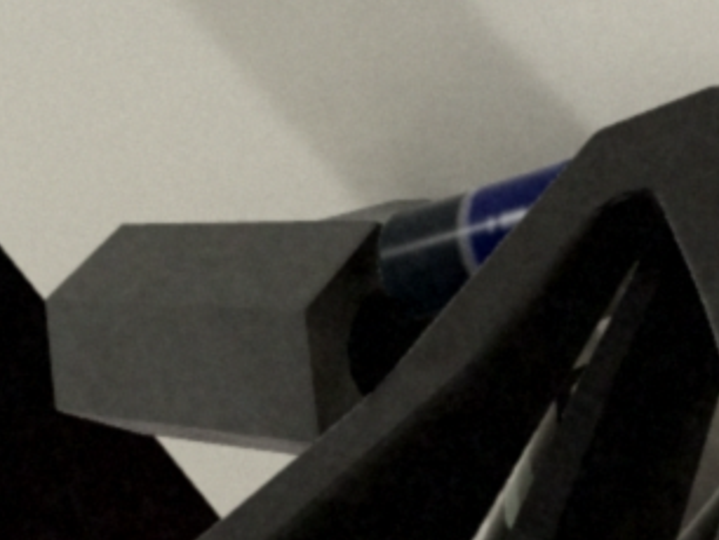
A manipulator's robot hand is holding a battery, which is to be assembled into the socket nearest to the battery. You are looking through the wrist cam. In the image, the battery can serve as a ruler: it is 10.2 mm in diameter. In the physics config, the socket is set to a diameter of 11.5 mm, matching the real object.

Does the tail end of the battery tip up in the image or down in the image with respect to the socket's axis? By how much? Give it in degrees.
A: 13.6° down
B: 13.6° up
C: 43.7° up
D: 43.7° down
B
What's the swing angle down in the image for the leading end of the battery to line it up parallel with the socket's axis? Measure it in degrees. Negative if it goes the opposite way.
-13.6
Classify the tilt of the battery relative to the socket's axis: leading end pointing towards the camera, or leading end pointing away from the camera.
Towards
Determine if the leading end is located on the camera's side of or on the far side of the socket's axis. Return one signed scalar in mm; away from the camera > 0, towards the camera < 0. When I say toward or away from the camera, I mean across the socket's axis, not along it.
-2.7
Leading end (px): (401, 266)
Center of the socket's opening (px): (393, 344)
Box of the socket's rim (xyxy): [347, 281, 437, 408]
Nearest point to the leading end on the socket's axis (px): (416, 345)
